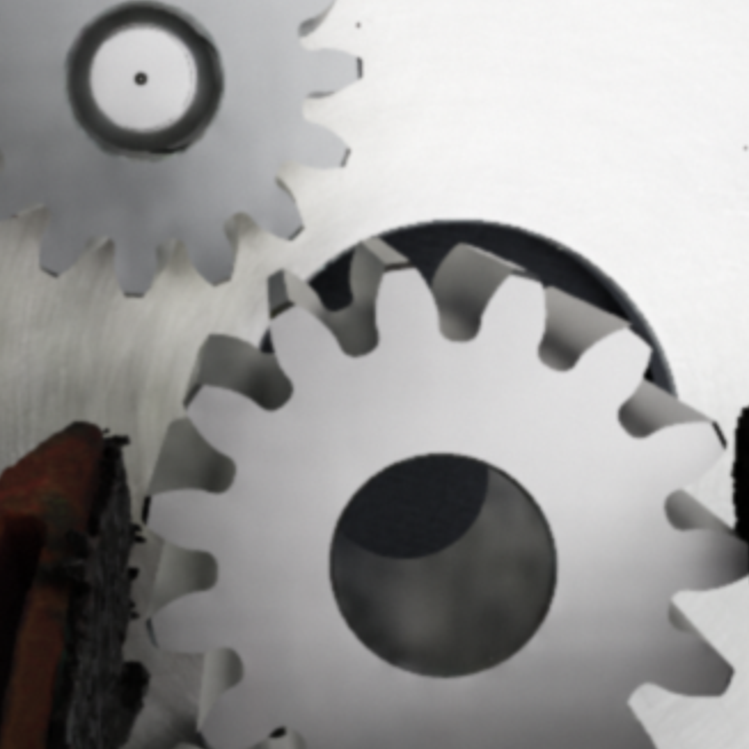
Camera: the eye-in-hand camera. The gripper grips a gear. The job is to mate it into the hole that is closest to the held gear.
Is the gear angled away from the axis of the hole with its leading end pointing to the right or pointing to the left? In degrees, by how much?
0.4° left
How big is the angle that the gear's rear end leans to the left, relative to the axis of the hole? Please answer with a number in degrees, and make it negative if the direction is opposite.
-0.4
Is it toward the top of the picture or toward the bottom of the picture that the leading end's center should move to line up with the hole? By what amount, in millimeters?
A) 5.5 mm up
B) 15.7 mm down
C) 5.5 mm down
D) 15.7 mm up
C
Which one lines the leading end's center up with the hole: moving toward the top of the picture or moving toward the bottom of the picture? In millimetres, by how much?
5.5 mm down
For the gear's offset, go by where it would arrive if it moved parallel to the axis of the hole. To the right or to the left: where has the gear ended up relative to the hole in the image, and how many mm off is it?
To the left, 10.3 mm
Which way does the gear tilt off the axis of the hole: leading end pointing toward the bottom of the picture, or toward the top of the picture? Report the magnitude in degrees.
1.1° down
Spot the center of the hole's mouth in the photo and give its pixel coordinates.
(457, 437)
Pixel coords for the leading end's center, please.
(402, 473)
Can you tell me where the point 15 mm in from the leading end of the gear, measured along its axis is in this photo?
(423, 522)
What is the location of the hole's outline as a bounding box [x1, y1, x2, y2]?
[245, 224, 676, 647]
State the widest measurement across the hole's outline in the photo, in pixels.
435
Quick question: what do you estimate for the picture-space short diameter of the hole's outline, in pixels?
423
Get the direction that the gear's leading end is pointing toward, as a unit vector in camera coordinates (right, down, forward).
[0.06, -0.02, 1.00]
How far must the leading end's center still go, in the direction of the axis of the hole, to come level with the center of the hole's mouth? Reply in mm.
36.7 mm
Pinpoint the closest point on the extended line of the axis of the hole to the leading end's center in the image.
(519, 537)
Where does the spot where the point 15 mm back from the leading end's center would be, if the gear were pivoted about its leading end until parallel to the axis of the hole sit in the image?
(422, 526)
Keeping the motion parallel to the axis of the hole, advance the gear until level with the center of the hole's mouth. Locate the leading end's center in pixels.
(369, 389)
